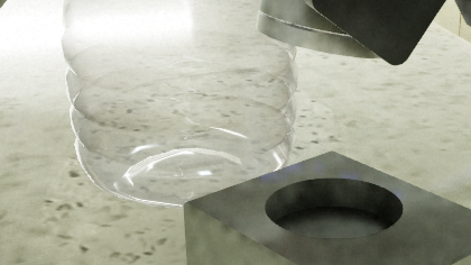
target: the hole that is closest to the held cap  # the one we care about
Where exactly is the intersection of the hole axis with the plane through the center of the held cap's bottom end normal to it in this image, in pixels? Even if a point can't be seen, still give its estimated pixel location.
(336, 40)
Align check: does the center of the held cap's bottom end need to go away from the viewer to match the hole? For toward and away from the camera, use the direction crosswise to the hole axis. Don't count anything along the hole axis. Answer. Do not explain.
Yes
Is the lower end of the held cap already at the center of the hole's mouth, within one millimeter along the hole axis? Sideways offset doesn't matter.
No
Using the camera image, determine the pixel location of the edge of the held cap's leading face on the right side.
(399, 56)
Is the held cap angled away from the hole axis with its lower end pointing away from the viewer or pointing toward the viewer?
Toward
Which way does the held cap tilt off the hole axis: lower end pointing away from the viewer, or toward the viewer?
Toward
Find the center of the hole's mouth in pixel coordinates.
(334, 206)
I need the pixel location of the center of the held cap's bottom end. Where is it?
(327, 42)
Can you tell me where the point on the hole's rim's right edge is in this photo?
(403, 207)
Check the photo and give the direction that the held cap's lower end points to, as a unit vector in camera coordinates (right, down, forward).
[-0.20, 0.92, 0.33]
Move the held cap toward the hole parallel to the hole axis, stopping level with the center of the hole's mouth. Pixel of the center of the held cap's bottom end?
(325, 208)
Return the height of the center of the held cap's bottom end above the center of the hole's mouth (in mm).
36 mm
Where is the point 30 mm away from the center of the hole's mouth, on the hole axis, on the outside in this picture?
(336, 69)
